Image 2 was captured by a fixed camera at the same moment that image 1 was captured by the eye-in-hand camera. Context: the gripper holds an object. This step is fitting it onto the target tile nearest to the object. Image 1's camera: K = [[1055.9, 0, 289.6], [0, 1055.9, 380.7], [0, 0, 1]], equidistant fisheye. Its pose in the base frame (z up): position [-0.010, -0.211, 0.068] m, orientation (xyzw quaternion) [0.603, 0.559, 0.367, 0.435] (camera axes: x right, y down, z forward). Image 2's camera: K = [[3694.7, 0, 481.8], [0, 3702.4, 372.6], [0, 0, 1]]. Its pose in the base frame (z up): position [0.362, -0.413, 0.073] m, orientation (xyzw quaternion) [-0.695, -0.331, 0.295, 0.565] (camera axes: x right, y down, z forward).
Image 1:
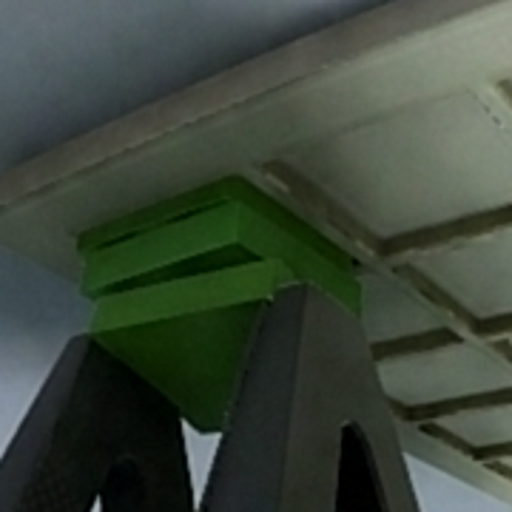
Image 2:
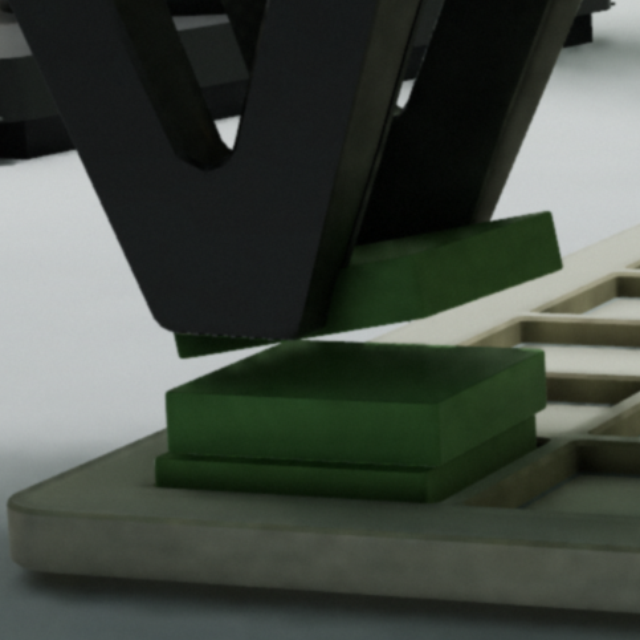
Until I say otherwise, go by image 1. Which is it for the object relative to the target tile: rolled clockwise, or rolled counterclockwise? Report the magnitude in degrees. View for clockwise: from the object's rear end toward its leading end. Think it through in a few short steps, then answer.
Across its leading end, its midline runs from (155, 352) to (332, 320)
Matched to the target tile, that would run from (162, 358) to (325, 312)
So it's rolled about 7° clockwise
=> clockwise, 7°
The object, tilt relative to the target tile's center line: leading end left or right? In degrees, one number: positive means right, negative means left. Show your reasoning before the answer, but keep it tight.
Leading end at (239, 336)
10 mm back along its center line: (224, 409)
If it were straight, that would be at (234, 416)
The difference has a component of 10.0 px left
At about 8.65 px/mm, that's 10.0 / 8.65 = 1.2 mm
Its rear end leans asin(1.2 / 10) = 7° that way, so its leading end points right
=> 7
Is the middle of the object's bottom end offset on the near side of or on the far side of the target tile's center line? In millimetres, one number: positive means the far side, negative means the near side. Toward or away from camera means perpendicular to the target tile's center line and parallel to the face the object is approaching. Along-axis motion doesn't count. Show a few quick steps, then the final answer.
Image 1: leading end at (239, 336), target tile at (221, 308)
Image 2: leading end at (374, 314), target tile at (358, 369)
Let g be the gap along the axis, d the offset away from image 1's camera, and s the offset to the right in image 1
s ≈ 2.4 mm
In image 1 it looks 3.2 mm out along the axis: 0.91 g + 0.41 d = 3.2
In image 2 it looks 4.7 mm out along the axis: 0.98 g - 0.17 d + 0.08 s = 4.7
Solving: g = 4.3 mm, d = -1.7 mm
=> -1.7
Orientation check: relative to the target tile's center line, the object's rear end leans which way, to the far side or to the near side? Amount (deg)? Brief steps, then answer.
Leading end at (239, 336)
10 mm back along its center line: (224, 409)
If it were straight, that would be at (234, 416)
The difference has a component of 4.4 px to the near side
At about 2.77 px/mm, that's 4.4 / 2.77 = 1.6 mm
Its rear end leans asin(1.6 / 10) = 9° that way, so its leading end points to the far side
=> near side, 9°
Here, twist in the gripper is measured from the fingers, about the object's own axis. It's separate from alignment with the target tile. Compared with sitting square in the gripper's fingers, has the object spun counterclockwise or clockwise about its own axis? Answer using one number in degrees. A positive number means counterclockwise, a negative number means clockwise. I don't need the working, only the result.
-2
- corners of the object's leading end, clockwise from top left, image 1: (96, 297), (278, 255), (377, 375), (208, 401)
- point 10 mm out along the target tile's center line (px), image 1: (215, 384)
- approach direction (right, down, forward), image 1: [0.04, -0.94, 0.35]
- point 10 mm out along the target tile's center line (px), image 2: (353, 254)
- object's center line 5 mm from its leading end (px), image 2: (361, 257)
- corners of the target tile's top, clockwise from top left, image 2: (160, 391), (287, 338), (548, 347), (437, 403)
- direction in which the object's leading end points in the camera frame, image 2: [0.21, 0.97, 0.09]
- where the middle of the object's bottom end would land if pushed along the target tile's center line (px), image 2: (376, 363)
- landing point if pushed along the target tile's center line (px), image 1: (241, 304)
